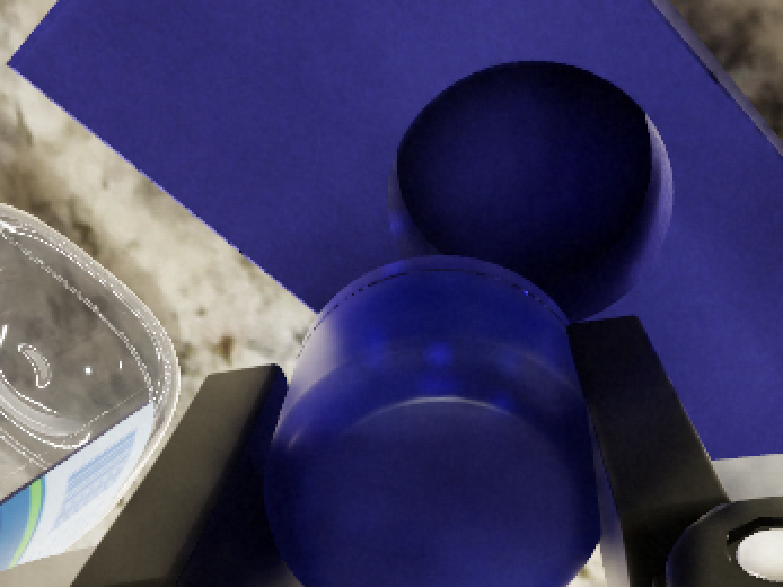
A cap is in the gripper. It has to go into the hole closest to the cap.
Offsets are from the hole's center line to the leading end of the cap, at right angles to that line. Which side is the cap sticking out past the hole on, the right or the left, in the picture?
left

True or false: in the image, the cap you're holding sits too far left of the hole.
True

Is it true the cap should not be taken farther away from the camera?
Yes

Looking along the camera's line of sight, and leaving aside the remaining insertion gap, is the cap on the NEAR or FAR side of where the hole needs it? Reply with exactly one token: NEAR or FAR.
FAR

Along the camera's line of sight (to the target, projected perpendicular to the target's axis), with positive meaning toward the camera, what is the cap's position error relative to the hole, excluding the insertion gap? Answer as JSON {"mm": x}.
{"mm": -15.6}

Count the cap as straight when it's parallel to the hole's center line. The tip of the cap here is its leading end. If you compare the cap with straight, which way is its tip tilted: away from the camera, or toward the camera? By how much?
Away from the camera, 4 degrees
